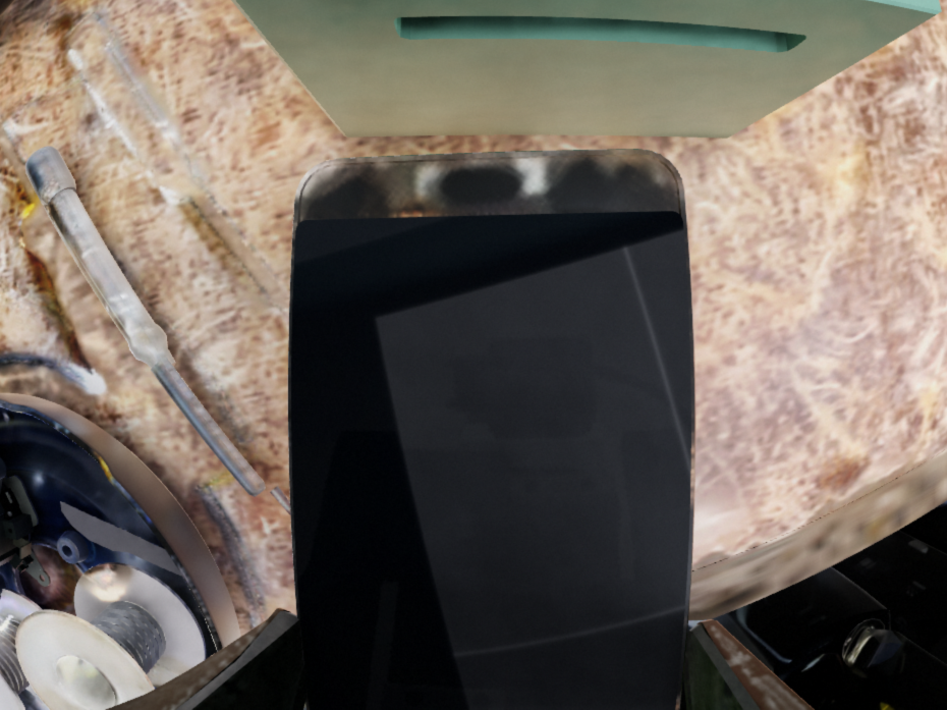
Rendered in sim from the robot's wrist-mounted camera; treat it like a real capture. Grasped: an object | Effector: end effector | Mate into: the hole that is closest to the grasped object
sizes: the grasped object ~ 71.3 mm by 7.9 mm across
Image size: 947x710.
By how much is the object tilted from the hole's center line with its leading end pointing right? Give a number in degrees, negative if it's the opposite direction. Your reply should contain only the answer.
-1
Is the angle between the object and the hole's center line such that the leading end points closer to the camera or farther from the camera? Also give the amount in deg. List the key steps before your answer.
If it were straight, the object would be seen about 78° from end-on
It's seen about 72° from end-on
Its back end leans 78 - 72 = 6° closer to the camera, so its leading end points farther from the camera
Answer: Farther, 6°
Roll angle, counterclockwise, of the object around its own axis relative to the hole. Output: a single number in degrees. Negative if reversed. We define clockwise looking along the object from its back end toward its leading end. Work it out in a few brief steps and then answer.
Across its leading end, its midline runs from (319, 163) to (659, 153)
Matched to the hole, that would run from (314, 158) to (655, 158)
So it's rolled about 6° counterclockwise
Answer: +6
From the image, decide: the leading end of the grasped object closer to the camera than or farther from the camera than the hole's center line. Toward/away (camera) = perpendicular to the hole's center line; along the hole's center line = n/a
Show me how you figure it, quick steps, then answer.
Leading end at (486, 156), hole at (612, 30)
Gap along the axis ≈ 18.7 mm
Pushed straight in, it lands at (484, 61)
Its miss has a component of 26.5 px farther from the camera
Scale that way ≈ 2.1 px/mm
Offset = 26.5 / 2.1 = 12.6 mm
Answer: Farther
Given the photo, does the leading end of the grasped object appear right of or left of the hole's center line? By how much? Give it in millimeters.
Left, 23.1 mm
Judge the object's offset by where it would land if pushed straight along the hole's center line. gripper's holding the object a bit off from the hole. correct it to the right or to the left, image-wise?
to the right
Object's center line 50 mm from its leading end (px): (488, 436)
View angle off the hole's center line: 67°
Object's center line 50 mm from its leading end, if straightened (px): (489, 430)
